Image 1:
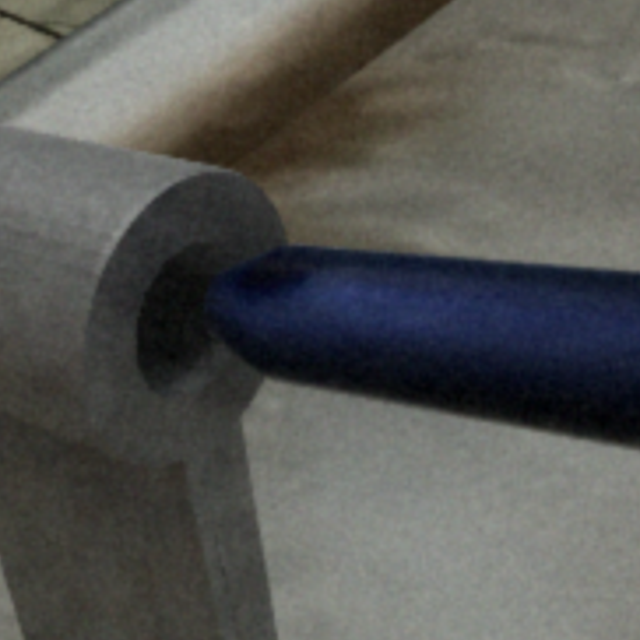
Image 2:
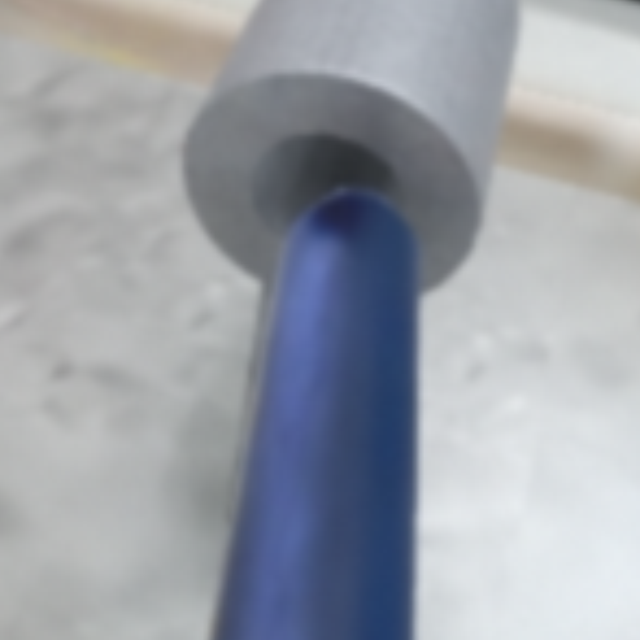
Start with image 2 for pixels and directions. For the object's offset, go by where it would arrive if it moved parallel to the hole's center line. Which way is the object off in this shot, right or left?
It's off to the right.

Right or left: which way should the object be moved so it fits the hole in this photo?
left

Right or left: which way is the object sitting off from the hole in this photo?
right

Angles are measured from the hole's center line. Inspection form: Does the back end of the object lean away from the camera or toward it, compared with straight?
The back end leans 4° toward the camera.

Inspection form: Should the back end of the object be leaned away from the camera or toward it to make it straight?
The back end should be leaned 4° away from the camera.

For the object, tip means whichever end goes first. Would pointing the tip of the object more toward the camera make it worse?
No

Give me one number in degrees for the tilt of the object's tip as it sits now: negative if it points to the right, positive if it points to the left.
+8°
